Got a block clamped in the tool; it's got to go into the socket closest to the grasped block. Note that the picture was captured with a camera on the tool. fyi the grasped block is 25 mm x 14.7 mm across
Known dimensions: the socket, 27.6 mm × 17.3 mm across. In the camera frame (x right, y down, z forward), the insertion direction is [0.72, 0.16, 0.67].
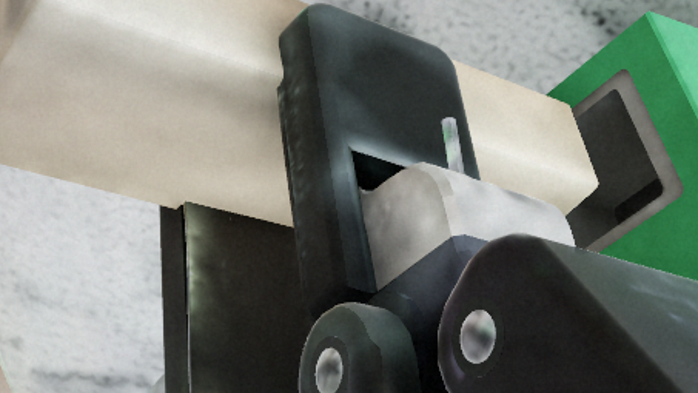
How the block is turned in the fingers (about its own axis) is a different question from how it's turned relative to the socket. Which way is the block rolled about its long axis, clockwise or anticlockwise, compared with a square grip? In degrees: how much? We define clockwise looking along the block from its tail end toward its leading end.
5° anticlockwise

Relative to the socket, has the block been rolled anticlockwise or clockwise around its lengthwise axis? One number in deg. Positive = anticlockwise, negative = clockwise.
+4

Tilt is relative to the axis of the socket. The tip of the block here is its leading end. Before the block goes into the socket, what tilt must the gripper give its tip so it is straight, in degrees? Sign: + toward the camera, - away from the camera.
-9°

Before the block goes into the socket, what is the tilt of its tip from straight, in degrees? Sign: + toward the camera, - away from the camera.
+9°

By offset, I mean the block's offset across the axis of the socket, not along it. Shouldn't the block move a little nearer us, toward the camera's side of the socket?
Yes

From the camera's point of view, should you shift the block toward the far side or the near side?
The near side
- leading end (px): (526, 197)
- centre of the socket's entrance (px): (569, 190)
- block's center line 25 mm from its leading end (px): (381, 151)
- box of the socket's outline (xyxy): [485, 86, 665, 290]
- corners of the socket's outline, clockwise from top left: (485, 189), (616, 86), (665, 192), (524, 290)
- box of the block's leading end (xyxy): [460, 102, 602, 290]
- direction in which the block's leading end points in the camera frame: [0.79, 0.28, 0.54]
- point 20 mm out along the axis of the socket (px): (473, 173)
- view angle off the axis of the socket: 39°
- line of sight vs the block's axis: 50°
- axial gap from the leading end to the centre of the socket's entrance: 8.0 mm
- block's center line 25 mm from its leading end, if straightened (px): (394, 176)
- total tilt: 11°
